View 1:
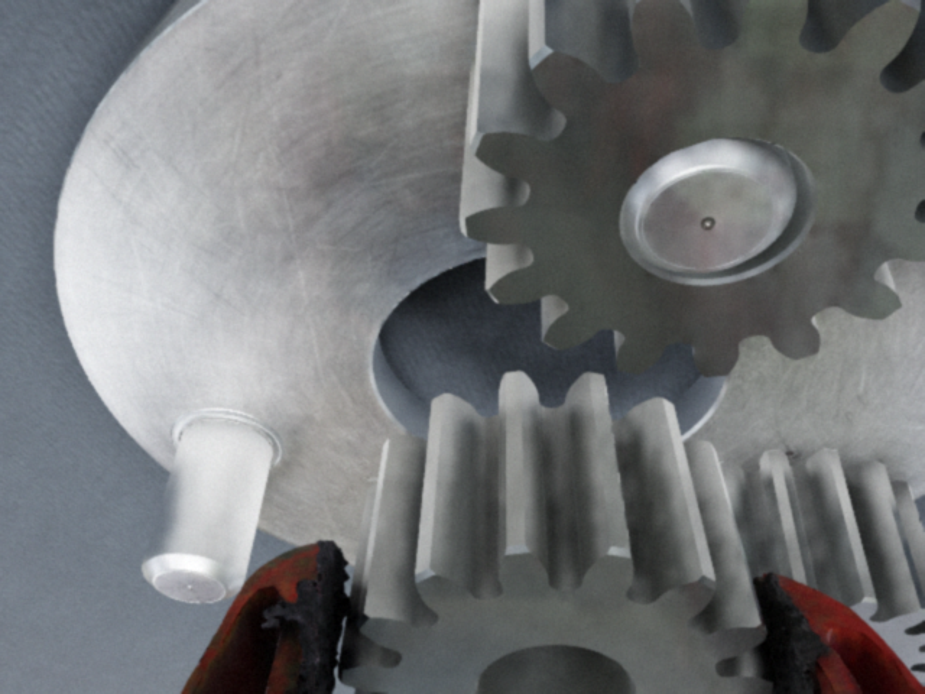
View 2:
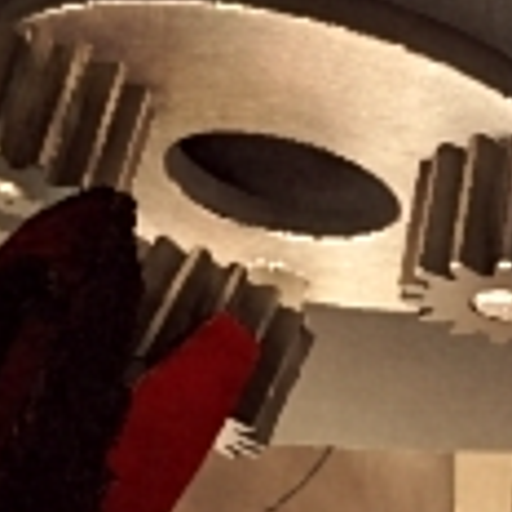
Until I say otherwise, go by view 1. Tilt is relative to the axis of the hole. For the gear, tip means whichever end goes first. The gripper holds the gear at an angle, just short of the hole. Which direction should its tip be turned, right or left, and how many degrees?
Right, 2 degrees
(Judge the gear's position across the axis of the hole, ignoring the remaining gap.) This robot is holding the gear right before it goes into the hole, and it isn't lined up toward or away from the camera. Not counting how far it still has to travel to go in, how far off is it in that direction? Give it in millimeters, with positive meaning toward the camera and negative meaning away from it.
+7.5 mm
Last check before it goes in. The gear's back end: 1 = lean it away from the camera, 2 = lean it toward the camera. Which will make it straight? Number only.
1
